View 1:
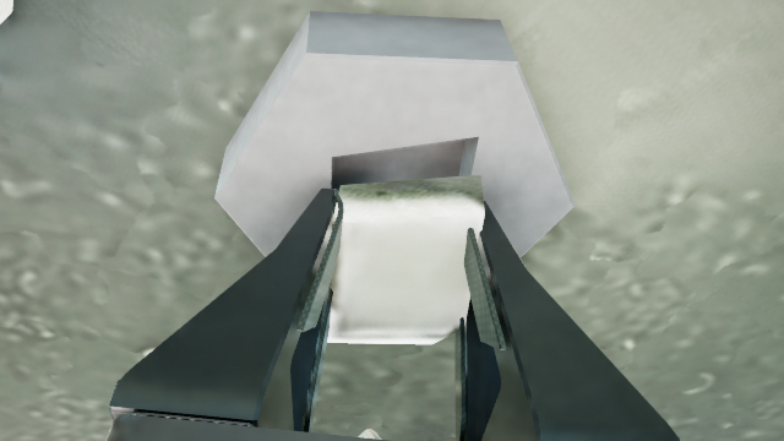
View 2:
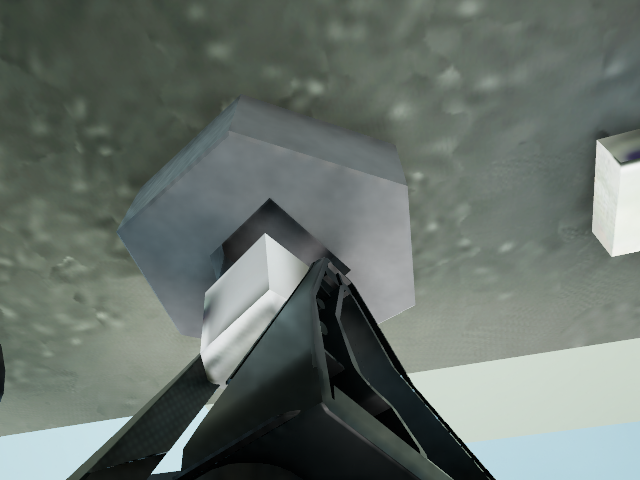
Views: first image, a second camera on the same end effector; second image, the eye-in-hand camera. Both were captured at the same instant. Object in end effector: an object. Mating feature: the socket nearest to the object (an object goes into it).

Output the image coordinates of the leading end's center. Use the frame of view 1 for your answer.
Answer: (403, 235)

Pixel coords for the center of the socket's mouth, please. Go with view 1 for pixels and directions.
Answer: (399, 203)

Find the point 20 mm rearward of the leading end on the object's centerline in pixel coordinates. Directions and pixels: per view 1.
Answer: (399, 288)

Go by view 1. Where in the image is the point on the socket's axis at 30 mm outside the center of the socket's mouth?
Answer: (407, 284)

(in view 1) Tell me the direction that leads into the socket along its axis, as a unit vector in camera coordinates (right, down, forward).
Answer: [-0.06, -0.64, 0.76]

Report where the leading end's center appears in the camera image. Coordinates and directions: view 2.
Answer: (272, 303)

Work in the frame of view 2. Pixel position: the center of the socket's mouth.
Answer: (277, 272)

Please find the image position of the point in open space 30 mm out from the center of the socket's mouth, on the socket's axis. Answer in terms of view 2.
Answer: (269, 354)

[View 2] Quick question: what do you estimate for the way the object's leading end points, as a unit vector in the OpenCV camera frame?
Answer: [-0.15, -0.62, 0.77]

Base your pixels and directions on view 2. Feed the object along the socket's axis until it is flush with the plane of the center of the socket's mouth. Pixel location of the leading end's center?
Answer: (276, 272)

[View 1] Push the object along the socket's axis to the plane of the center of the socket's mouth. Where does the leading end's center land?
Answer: (400, 204)

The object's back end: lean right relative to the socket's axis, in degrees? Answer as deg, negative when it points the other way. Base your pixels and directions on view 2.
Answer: 8

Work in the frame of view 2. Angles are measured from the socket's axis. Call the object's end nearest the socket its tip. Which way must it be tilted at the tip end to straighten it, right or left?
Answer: right

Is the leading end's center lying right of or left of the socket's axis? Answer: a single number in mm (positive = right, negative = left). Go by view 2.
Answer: -0.4

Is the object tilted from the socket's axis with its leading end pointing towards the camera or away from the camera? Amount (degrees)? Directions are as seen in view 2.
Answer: away, 2°

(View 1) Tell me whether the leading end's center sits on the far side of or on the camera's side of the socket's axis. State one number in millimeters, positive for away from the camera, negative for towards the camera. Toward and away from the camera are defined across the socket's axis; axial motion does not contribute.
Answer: 0.3

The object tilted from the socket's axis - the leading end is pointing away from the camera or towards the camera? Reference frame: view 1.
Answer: away
